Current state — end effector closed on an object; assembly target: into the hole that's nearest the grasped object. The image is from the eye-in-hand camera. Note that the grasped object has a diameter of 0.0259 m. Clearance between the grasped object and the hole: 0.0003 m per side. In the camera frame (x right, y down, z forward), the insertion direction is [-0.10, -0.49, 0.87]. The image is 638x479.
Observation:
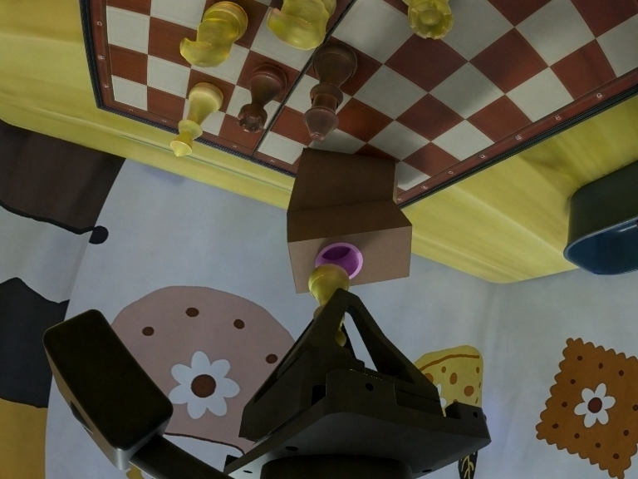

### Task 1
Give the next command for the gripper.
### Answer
Tilt the object's back end 7° right, pivoting on its leading end. Shift the object 8.6 mm right and 2.8 mm toward the camera. Then slide it straight in.

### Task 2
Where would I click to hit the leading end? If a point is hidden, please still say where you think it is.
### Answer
(329, 278)

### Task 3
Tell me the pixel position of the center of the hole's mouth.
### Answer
(339, 263)

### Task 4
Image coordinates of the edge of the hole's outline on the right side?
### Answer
(358, 258)

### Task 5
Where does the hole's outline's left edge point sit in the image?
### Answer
(319, 268)

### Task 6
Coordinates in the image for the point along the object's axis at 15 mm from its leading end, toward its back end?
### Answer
(329, 294)

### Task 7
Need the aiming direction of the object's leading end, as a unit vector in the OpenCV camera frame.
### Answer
[0.03, -0.51, 0.86]

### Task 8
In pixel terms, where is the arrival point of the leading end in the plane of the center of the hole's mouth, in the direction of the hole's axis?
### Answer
(327, 269)
